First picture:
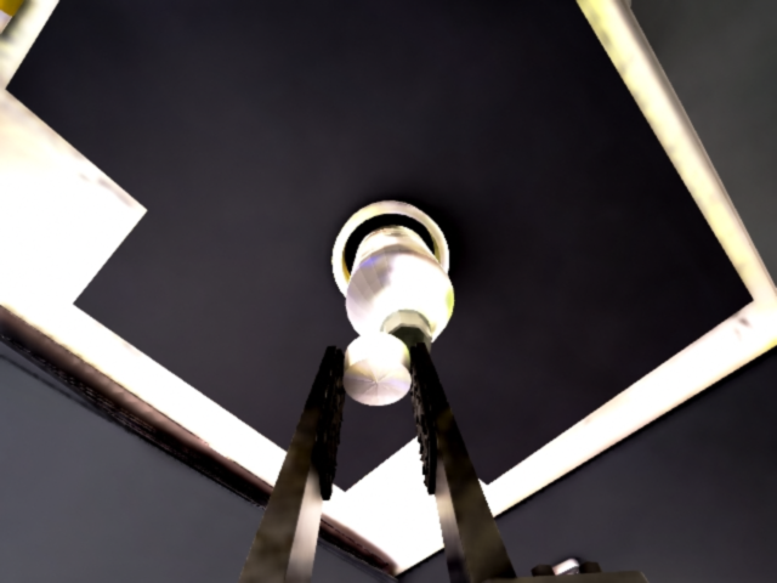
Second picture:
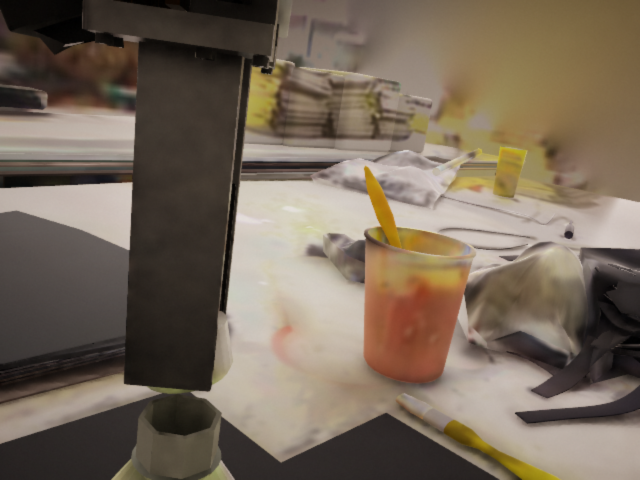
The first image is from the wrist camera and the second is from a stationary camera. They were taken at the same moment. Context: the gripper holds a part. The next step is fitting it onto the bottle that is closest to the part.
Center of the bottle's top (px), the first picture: [408, 345]
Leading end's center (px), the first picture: [377, 354]
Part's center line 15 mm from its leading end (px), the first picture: [377, 380]
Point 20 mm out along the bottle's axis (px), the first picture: [412, 369]
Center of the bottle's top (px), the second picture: [181, 415]
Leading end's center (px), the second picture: [187, 372]
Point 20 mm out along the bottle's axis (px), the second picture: [187, 352]
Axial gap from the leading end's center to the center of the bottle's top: 6.0 mm
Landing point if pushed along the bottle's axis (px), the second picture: [185, 389]
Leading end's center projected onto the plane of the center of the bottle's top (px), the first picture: [377, 348]
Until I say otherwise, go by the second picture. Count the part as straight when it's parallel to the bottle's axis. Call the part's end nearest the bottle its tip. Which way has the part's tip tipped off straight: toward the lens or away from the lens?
Toward the lens, by 2.1°.
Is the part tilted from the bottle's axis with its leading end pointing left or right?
Right
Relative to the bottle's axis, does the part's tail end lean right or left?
Left
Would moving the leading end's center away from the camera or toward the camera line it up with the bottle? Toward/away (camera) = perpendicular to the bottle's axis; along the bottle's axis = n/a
Toward
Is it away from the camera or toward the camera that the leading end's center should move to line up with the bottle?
Toward
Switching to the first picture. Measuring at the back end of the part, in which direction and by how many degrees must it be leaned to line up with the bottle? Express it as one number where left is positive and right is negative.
-1.6°
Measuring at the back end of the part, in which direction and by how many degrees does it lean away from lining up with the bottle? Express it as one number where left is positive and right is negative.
+1.6°
